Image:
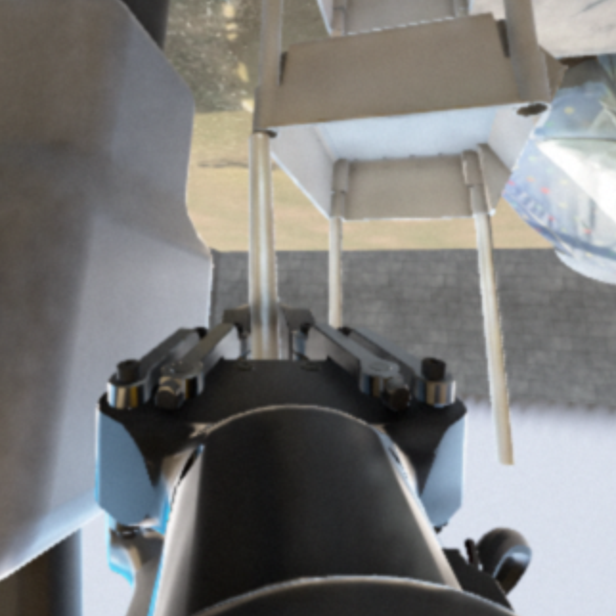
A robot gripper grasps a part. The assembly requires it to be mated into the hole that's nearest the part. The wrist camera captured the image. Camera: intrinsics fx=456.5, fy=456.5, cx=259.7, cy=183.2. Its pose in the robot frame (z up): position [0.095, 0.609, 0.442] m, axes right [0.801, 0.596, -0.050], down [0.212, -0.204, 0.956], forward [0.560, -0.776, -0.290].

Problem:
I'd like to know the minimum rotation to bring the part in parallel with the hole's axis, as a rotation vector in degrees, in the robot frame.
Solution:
[19, 9, 0]
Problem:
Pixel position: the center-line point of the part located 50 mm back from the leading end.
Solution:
x=261, y=202
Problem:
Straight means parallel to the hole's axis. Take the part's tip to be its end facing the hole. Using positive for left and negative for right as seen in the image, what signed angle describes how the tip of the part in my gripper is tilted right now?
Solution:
3.6°
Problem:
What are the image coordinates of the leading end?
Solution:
x=259, y=139
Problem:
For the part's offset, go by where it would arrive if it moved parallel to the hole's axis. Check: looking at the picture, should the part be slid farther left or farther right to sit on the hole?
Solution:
Farther right
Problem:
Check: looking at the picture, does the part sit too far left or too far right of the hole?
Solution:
Too far left
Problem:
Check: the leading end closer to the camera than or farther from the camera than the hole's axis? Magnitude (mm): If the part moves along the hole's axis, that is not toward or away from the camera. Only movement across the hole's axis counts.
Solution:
Can't tell exactly from this view: probably between 3.0 mm closer and 11.0 mm farther. I'd look again from closer, or from another side.
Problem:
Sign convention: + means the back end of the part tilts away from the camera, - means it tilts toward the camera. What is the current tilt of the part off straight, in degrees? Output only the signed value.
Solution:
-20.2
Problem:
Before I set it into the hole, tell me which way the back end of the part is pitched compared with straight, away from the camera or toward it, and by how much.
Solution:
Toward the camera by 20.2°
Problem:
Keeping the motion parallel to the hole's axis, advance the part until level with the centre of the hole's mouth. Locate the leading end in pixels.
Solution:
x=259, y=133
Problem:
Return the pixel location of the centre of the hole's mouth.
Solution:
x=266, y=134
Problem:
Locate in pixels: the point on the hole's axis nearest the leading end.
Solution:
x=265, y=139
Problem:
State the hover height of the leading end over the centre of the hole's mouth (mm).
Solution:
3.8 mm
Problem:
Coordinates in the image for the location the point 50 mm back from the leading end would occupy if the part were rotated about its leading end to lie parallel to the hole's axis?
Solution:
x=255, y=214
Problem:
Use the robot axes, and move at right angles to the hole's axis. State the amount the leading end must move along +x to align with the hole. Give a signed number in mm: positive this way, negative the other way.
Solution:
3.5
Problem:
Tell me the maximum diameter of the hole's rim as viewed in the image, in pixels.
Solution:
23 px
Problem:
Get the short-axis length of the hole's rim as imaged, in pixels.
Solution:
9 px
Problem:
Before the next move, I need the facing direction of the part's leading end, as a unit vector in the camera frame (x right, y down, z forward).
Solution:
[-0.02, -0.80, 0.60]
